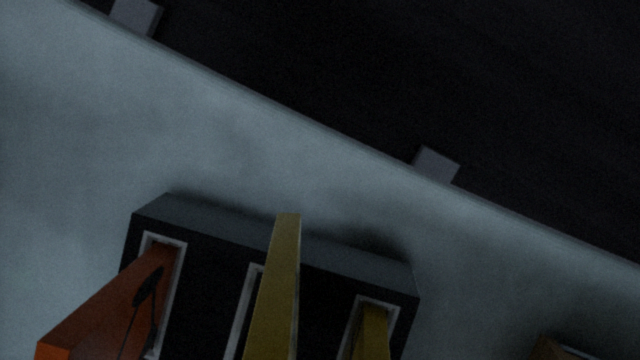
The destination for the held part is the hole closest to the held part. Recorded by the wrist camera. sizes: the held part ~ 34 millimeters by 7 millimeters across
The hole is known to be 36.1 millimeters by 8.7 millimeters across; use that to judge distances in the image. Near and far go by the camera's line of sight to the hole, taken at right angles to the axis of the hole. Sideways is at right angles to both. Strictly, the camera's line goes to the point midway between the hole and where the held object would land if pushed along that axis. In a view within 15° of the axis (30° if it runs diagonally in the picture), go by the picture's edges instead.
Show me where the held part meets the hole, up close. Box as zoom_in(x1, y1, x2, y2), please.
zoom_in(130, 20, 470, 360)
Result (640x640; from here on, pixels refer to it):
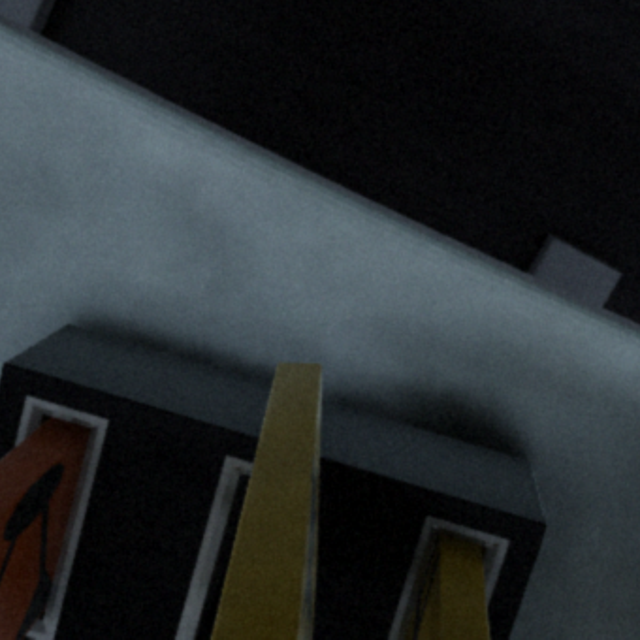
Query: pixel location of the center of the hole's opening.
(234, 581)
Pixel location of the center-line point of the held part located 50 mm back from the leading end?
(278, 615)
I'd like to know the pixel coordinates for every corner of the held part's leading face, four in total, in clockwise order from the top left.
(277, 361), (322, 362), (317, 564), (274, 563)
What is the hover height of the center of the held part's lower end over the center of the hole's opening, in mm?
2 mm
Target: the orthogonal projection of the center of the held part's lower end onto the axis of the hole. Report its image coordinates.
(232, 586)
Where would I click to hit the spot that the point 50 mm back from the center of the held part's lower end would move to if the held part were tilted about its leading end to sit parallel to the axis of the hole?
(244, 606)
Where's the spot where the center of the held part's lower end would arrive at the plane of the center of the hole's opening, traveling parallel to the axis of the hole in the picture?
(299, 461)
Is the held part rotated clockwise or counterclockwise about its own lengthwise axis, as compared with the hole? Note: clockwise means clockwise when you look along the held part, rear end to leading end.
Counterclockwise
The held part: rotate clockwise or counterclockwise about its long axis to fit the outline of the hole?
Clockwise
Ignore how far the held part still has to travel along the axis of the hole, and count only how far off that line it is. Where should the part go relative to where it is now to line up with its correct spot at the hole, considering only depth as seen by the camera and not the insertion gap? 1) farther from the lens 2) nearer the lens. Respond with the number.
1
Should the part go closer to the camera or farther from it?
Farther
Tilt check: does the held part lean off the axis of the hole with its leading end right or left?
Left
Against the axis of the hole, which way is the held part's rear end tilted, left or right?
Right
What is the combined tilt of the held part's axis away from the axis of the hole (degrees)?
4.7°
